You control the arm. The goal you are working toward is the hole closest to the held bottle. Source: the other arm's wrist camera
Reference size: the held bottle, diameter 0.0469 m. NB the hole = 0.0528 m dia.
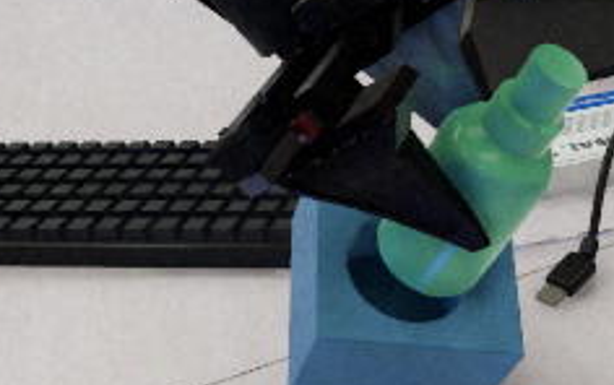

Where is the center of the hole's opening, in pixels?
(409, 266)

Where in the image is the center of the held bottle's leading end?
(428, 252)

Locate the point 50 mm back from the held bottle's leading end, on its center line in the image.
(481, 177)

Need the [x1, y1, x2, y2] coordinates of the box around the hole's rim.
[346, 213, 469, 323]

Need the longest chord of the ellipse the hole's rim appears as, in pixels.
127 px

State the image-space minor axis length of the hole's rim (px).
103 px

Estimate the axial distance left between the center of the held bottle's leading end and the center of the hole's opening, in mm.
6 mm

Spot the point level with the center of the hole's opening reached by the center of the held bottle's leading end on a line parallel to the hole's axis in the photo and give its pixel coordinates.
(424, 259)

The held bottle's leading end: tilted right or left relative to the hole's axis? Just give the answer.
left

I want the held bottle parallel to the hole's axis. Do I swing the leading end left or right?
right

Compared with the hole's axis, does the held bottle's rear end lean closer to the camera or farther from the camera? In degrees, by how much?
farther, 8°

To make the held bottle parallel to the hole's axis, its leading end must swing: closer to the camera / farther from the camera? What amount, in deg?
farther, 8°

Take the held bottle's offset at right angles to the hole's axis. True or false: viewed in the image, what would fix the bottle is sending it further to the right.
False

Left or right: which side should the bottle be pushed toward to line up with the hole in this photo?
left

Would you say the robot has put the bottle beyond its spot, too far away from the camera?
Yes

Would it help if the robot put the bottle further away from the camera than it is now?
No
